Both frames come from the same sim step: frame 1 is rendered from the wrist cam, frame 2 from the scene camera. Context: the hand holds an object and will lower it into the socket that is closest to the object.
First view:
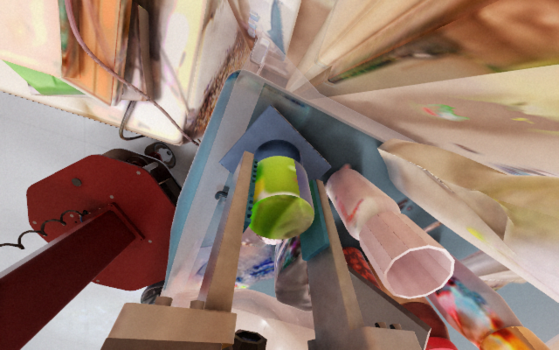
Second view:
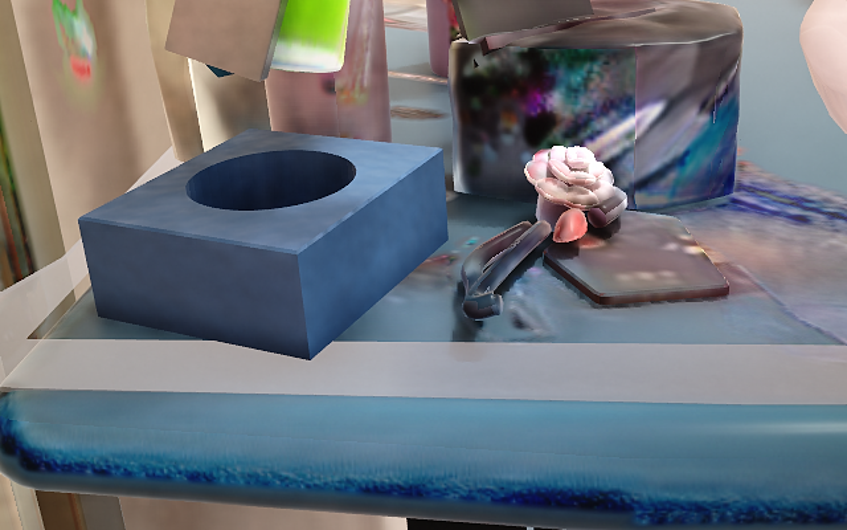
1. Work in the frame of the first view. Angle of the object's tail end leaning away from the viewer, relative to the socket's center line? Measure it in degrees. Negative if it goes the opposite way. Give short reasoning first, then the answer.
If it were straight, the object would be seen about 22° from end-on
It's seen about 38° from end-on
Its tail end leans 38 - 22 = 16° away from the viewer, so its leading end points toward the viewer
So: 16

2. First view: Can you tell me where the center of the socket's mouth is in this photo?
(277, 165)

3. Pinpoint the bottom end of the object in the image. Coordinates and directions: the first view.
(277, 181)

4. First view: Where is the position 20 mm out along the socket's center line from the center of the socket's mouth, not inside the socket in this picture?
(277, 173)

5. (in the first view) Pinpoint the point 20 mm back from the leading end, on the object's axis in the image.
(279, 201)

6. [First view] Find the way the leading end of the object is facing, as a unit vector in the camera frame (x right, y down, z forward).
[-0.06, -0.59, 0.80]

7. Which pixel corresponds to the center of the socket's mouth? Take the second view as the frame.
(271, 178)

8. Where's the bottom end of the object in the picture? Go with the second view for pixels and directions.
(259, 55)

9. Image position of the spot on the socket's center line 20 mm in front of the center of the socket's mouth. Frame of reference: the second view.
(261, 102)

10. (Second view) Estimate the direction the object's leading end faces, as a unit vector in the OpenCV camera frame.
[-0.19, 0.94, 0.30]

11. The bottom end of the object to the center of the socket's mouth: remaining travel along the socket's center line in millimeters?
31.9 mm

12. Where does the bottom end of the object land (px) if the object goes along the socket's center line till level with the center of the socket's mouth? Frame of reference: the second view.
(275, 178)

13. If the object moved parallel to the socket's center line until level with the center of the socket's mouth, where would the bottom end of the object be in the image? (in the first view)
(277, 166)

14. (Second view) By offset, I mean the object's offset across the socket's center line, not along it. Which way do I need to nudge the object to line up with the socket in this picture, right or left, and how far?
Left, 1.0 mm
